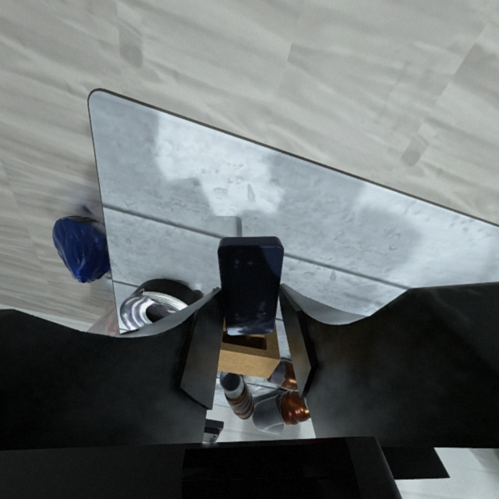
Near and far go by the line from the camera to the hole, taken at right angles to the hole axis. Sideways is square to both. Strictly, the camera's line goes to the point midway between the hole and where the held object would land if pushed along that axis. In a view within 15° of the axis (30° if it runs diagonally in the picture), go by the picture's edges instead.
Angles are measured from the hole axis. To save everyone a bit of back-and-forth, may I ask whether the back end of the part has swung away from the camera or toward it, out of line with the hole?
Toward

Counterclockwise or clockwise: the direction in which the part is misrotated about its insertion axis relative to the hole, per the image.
counterclockwise

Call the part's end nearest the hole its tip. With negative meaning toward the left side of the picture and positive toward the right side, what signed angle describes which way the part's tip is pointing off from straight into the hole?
+14°
